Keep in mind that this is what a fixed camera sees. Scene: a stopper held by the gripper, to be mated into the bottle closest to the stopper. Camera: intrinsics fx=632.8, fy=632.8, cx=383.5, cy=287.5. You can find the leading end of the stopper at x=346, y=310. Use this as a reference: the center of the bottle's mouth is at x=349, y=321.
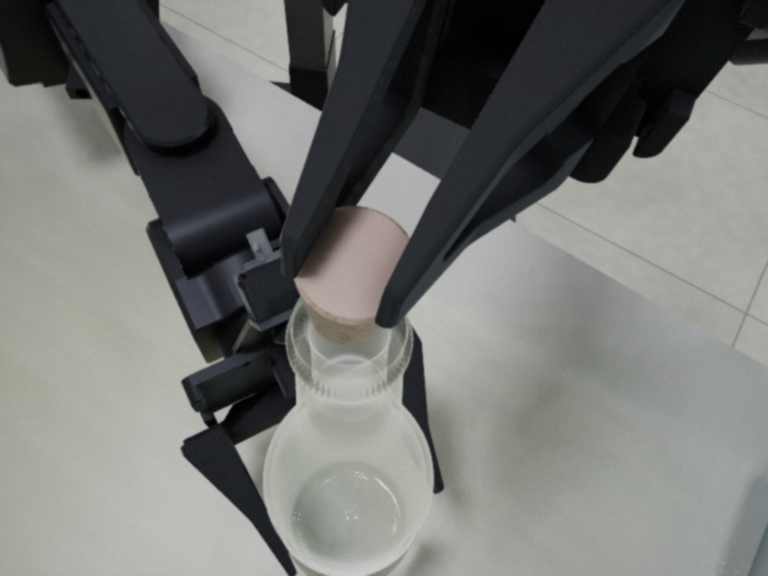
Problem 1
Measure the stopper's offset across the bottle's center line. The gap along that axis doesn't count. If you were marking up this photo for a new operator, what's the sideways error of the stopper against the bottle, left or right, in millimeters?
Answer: Left, 0.7 mm

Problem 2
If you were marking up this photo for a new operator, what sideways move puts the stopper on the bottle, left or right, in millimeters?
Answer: Right, 0.7 mm

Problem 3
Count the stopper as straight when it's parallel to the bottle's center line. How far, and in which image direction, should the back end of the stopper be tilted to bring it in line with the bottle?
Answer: 3° to the left

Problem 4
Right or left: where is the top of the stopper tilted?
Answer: right

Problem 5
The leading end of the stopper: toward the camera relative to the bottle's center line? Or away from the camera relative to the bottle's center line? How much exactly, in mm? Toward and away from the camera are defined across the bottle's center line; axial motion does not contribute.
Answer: 0.1 mm toward

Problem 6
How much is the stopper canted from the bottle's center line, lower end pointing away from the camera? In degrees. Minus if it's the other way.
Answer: 12

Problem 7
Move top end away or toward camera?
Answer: away

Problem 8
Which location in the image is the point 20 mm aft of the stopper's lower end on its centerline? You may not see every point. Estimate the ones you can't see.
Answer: x=351, y=284

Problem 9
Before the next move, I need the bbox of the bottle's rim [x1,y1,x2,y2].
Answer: [303, 281, 396, 364]

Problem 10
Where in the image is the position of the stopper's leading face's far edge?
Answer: x=346, y=275

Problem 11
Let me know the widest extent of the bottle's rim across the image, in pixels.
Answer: 93

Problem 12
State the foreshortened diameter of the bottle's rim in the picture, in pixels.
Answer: 83

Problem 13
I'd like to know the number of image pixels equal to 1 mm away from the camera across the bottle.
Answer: 3.8

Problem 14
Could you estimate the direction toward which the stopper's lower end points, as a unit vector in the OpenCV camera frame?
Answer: [-0.10, 0.30, 0.95]

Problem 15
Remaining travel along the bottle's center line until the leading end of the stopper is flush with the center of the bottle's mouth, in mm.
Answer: 5.5 mm

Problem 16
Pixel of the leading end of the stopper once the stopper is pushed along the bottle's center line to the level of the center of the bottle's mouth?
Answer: x=346, y=321

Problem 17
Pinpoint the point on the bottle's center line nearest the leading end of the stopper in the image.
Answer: x=349, y=310
